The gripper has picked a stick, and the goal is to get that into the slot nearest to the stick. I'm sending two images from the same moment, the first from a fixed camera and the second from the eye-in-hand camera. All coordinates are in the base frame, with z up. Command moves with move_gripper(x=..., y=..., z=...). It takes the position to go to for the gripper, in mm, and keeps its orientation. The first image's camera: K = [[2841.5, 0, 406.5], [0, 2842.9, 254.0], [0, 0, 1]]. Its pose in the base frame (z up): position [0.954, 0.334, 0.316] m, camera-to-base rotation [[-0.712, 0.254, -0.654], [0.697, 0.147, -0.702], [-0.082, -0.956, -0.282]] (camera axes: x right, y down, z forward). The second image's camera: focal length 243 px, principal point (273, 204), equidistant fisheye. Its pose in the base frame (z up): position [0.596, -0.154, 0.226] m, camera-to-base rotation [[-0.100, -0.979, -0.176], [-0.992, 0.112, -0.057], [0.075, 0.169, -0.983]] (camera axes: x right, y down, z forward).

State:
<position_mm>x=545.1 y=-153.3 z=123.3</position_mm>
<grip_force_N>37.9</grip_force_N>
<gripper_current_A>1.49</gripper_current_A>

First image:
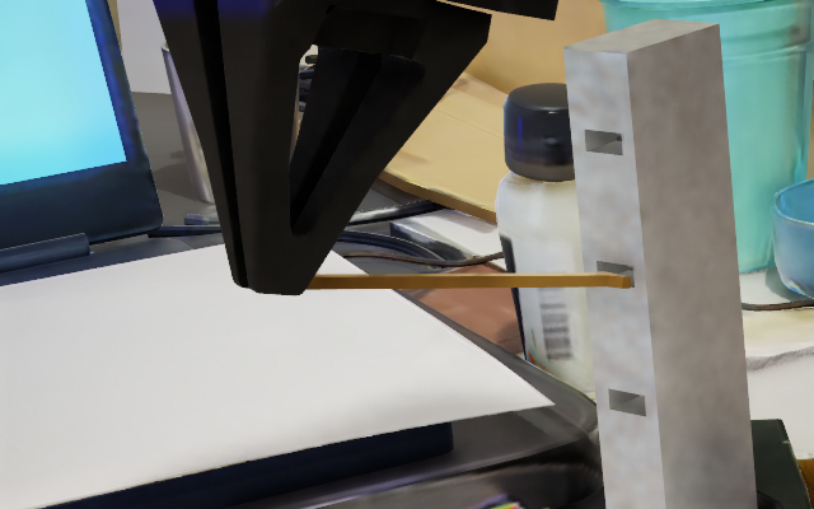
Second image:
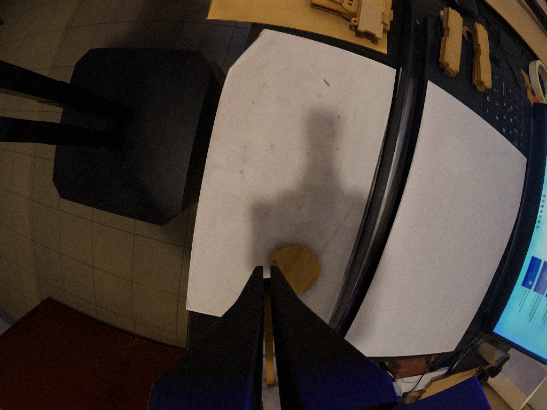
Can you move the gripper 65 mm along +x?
move_gripper(x=610.1, y=-153.3, z=123.3)

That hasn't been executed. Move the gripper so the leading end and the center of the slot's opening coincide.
move_gripper(x=542.0, y=-156.8, z=123.5)
